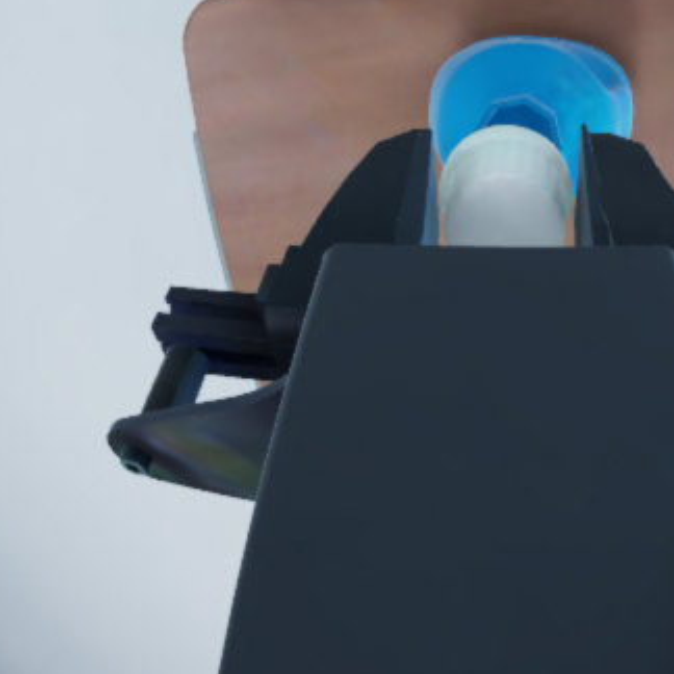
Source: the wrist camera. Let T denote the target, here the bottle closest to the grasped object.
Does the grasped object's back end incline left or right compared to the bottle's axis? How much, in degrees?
3° right
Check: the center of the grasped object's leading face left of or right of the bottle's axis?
Left
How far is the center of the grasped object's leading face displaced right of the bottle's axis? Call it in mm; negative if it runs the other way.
-1
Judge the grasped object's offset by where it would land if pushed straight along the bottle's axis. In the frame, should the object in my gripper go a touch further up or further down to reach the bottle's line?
up
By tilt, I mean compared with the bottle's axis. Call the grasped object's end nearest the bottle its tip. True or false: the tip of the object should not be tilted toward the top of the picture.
True
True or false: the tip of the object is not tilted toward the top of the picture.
False
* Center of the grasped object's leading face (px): (505, 186)
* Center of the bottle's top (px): (516, 142)
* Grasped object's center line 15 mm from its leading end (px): (505, 213)
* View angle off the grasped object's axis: 19°
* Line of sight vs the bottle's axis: 9°
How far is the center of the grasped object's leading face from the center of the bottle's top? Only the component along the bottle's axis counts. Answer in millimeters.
Can't tell exactly when looking along the axis: probably 17 to 33 mm. A look from the side would help.
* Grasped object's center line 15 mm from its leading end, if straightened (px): (499, 203)
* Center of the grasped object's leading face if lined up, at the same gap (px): (511, 156)
